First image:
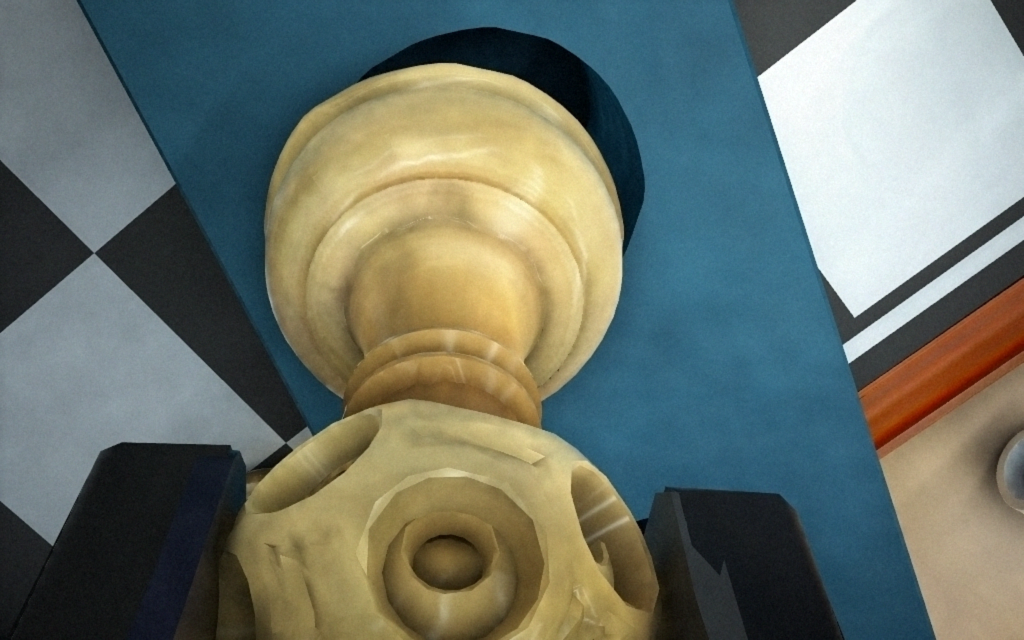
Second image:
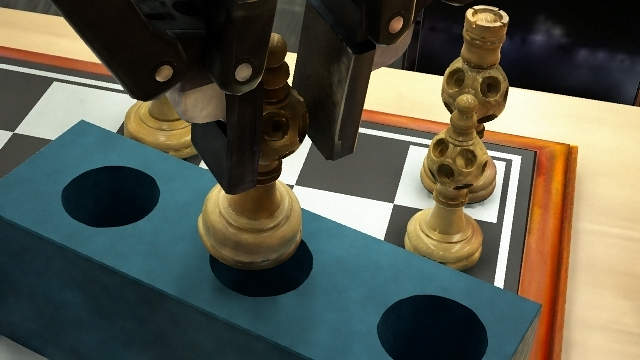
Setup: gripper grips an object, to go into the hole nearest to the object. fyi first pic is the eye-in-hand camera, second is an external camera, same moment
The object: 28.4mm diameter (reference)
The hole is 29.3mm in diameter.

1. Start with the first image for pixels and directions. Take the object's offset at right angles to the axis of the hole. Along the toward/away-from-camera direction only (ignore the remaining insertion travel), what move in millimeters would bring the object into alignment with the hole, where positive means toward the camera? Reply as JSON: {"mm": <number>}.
{"mm": -1}
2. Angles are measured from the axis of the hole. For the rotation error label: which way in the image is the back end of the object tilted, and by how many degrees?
Left, 3°
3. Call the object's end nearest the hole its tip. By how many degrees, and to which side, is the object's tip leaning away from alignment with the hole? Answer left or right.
3 degrees, right
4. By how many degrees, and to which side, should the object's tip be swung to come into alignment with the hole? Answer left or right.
3 degrees, left
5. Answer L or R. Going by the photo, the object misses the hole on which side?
L
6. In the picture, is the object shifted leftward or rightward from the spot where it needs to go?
It's shifted leftward.
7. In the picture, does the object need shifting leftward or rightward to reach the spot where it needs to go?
It needs shifting rightward.
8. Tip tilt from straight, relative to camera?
9° toward the camera.
